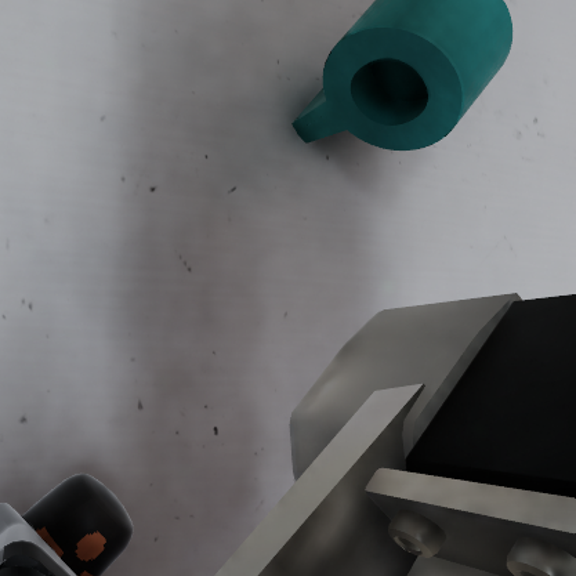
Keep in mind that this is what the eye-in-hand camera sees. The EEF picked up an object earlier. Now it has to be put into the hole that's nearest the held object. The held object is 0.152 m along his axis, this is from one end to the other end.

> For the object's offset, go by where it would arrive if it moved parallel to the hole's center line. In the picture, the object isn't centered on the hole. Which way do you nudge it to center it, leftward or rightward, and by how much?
Leftward, 12.4 mm
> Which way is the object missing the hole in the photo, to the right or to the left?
It's missing it to the right.
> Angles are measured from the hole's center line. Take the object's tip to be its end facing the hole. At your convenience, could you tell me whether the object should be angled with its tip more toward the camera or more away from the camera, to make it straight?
Away
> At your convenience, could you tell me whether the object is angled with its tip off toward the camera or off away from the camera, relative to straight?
Toward
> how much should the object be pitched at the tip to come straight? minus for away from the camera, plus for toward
-20°
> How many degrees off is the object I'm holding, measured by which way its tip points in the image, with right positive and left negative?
7°
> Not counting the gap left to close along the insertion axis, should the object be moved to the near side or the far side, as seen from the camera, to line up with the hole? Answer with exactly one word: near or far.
far
